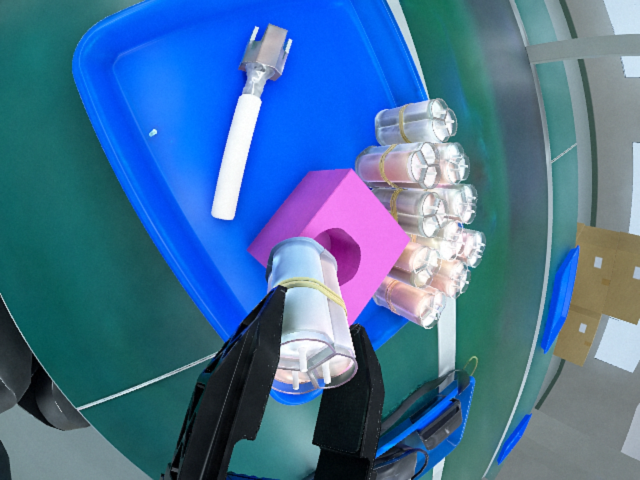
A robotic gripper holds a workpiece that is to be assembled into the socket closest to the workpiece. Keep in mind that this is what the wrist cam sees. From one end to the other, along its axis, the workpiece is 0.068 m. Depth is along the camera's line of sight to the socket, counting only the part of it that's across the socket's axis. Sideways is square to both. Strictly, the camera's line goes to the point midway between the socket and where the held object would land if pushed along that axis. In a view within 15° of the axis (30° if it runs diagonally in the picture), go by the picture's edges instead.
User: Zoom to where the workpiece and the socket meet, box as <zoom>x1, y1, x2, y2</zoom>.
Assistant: <zoom>120, 120, 450, 450</zoom>
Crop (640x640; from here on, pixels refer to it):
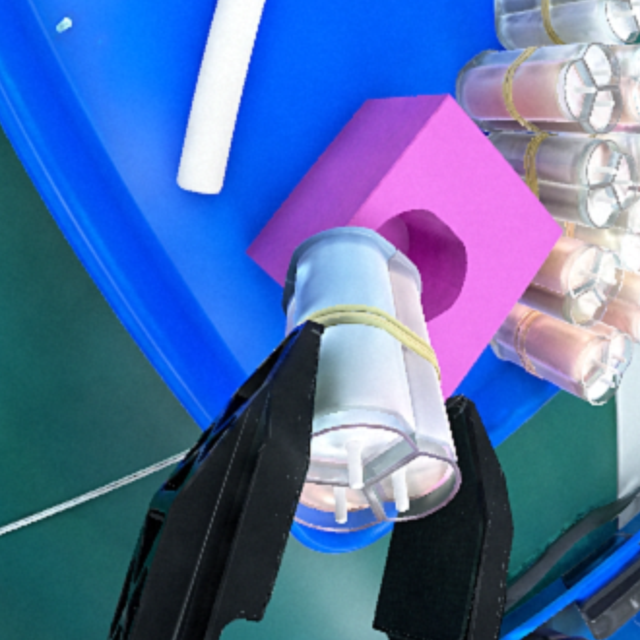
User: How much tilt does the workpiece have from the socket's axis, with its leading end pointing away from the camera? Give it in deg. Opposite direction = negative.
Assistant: 9
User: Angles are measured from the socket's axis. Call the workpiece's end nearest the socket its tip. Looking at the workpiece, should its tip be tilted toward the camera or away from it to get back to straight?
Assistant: toward
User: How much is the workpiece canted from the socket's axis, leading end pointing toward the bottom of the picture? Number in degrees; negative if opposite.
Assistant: -26
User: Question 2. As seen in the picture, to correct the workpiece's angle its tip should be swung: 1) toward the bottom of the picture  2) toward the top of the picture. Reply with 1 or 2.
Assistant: 1
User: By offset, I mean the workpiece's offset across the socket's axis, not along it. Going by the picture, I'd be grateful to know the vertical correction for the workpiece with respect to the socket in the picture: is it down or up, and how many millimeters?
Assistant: Up, 13.3 mm
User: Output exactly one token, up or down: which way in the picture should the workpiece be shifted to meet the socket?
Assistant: up
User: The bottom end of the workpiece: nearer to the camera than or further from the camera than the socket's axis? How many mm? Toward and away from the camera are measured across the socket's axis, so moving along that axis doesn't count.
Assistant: nearer, 22.4 mm
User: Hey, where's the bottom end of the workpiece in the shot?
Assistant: [349, 289]
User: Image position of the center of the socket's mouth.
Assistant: [415, 272]
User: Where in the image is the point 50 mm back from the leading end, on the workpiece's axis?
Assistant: [360, 430]
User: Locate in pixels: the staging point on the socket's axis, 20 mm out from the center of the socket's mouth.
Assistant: [451, 290]
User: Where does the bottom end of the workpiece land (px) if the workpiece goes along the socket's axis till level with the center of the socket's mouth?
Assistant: [336, 280]
